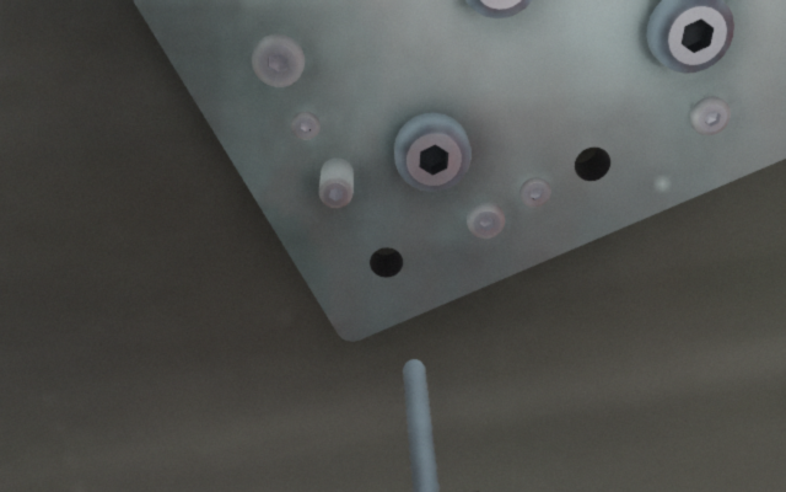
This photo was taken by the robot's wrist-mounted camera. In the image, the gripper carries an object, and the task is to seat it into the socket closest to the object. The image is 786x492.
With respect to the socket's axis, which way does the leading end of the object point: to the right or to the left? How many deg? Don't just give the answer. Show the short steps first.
Leading end at (413, 367)
20 mm back along its center line: (422, 458)
If it were straight, that would be at (422, 455)
The difference has a component of 0.4 px to the right
At about 7.81 px/mm, that's 0.4 / 7.81 = 0.1 mm
Its rear end leans asin(0.1 / 20) = 0° that way
=> 0°
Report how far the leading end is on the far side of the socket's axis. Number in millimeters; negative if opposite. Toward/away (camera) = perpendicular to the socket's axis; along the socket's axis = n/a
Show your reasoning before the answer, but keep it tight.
Leading end at (413, 367), socket at (386, 262)
Gap along the axis ≈ 30.3 mm
Pushed straight in, it lands at (404, 272)
Its miss has a component of 10.9 px further from the camera
Scale that way ≈ 4.96 px/mm
Offset = 10.9 / 4.96 = 2.2 mm
=> 2.2
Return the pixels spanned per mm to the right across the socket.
5.6
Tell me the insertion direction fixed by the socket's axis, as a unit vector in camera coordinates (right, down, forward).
[-0.03, -0.44, 0.90]
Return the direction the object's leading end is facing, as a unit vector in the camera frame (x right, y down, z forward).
[-0.04, -0.46, 0.89]
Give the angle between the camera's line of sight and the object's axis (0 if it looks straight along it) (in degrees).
35°
